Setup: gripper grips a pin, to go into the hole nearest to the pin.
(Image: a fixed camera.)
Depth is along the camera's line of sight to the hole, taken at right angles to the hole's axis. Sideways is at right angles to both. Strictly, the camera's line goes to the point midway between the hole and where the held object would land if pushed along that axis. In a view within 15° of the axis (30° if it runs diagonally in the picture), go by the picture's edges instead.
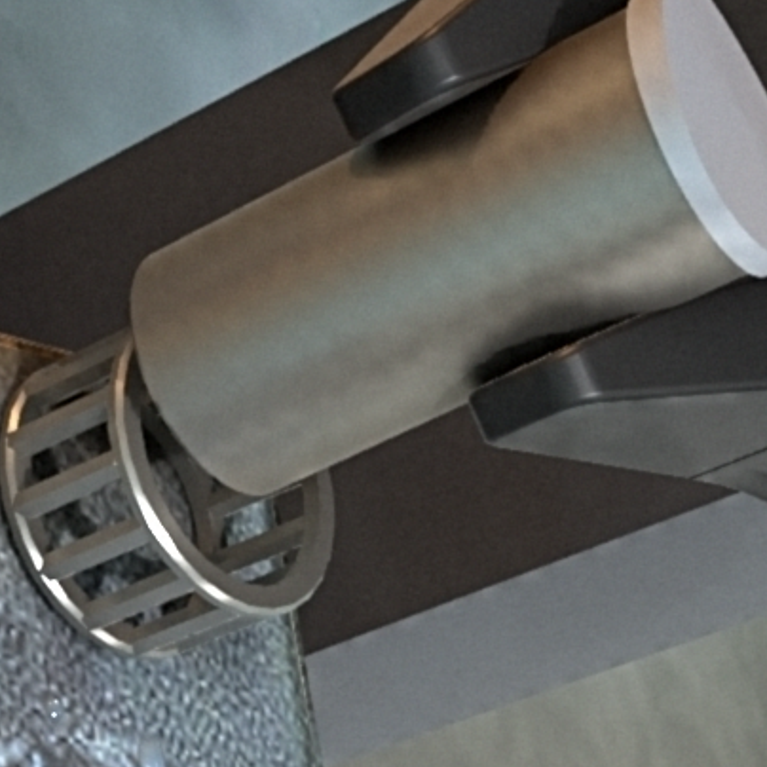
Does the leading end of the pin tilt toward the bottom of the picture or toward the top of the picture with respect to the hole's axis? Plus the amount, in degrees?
1° down

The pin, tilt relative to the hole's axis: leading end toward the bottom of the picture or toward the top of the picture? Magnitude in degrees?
1° down

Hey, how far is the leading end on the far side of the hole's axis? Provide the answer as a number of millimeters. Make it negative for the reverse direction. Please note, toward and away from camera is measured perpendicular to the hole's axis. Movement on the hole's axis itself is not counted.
-1.1

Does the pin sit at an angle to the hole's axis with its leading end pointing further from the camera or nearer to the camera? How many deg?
7° nearer

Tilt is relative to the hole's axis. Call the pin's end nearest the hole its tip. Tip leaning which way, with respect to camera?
Toward the camera.

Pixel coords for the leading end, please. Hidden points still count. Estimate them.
(208, 376)

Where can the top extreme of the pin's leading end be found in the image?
(150, 255)

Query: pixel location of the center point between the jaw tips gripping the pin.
(446, 270)

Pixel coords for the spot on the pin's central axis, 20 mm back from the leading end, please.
(428, 268)

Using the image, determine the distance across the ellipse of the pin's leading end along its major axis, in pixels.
266

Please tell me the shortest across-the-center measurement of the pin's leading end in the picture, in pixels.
123

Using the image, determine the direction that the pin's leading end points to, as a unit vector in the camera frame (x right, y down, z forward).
[-0.84, 0.33, 0.42]

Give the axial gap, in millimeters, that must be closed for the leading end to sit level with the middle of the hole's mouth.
2.0 mm

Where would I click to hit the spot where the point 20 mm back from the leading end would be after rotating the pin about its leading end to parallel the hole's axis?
(415, 280)

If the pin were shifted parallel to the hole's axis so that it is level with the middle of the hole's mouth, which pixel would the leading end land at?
(188, 385)
